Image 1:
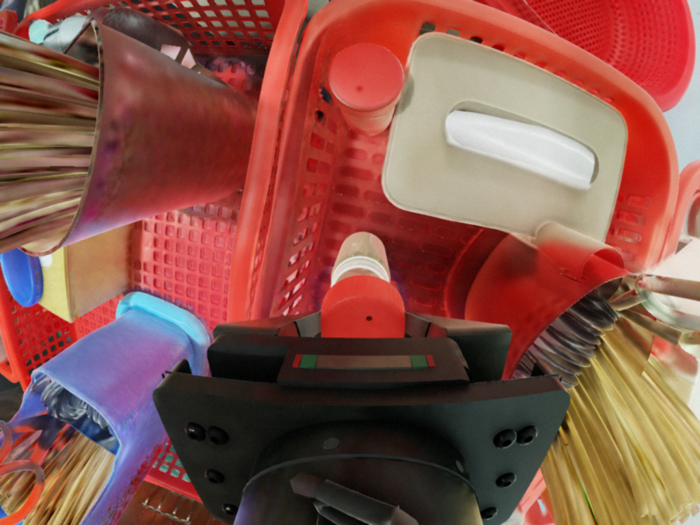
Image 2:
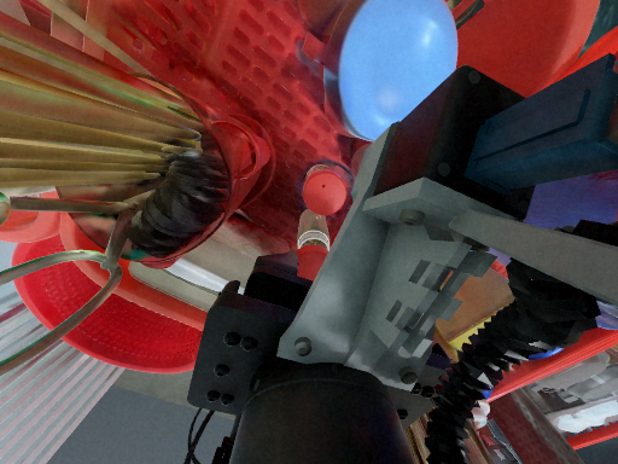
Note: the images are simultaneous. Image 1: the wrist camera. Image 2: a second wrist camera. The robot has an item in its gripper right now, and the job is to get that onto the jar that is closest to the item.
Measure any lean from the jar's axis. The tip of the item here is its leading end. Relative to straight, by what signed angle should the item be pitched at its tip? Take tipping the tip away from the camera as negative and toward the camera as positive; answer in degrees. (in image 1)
-12°
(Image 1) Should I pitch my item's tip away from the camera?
Yes.
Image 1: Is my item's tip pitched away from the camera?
No.
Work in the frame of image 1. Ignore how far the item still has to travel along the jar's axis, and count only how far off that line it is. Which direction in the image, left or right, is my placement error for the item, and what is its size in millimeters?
Right, 2.5 mm
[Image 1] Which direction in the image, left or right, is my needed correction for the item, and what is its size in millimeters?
Left, 2.5 mm
